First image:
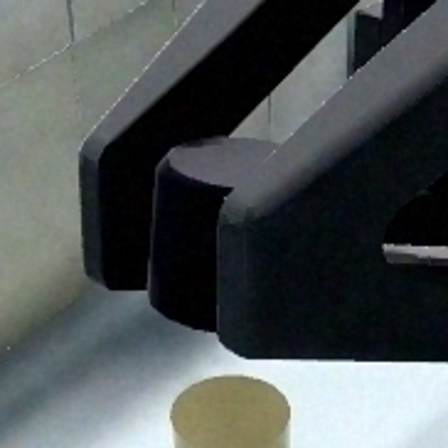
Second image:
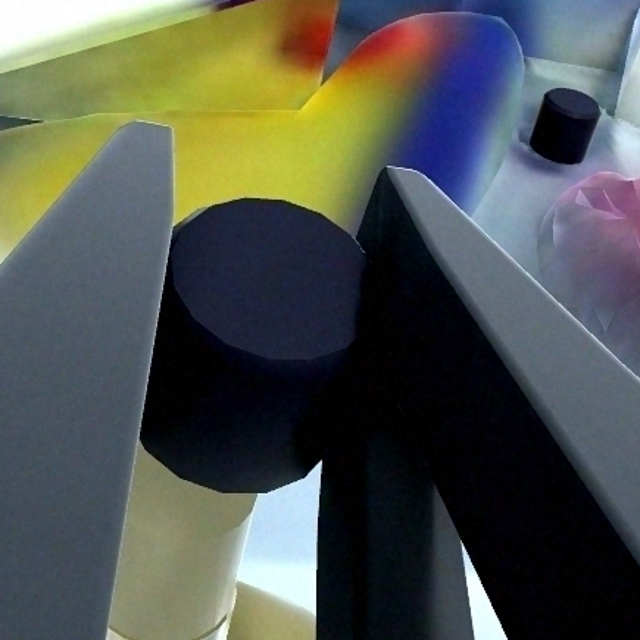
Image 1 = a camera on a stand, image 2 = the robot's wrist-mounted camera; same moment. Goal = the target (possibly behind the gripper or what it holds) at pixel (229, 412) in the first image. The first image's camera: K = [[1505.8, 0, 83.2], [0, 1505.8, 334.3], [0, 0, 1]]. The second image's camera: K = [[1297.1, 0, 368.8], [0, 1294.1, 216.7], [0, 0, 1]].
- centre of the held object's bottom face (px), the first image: (227, 303)
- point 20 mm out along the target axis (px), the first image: (220, 239)
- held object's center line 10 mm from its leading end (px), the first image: (237, 203)
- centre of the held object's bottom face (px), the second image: (232, 402)
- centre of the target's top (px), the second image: (181, 482)
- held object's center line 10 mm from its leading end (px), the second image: (262, 314)
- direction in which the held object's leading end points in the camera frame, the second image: [-0.27, 0.67, 0.69]
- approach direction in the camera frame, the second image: [-0.22, 0.82, 0.53]
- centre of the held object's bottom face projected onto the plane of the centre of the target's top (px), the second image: (208, 510)
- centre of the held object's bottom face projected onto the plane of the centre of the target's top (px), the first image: (232, 391)

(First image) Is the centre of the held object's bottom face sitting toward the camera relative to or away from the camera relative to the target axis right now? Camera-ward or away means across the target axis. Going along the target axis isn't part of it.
away

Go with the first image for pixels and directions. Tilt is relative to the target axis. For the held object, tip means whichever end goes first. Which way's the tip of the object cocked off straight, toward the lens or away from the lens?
Toward

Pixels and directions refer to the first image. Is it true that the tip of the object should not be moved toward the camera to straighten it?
Yes

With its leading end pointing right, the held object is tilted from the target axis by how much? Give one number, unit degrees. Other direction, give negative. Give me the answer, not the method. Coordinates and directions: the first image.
-8

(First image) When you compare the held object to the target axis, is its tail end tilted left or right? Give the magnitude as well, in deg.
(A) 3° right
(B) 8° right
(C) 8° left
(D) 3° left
B

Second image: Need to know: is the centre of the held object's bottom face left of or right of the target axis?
right

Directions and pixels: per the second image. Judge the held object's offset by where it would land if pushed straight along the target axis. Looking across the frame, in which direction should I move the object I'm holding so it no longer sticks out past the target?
To the left.
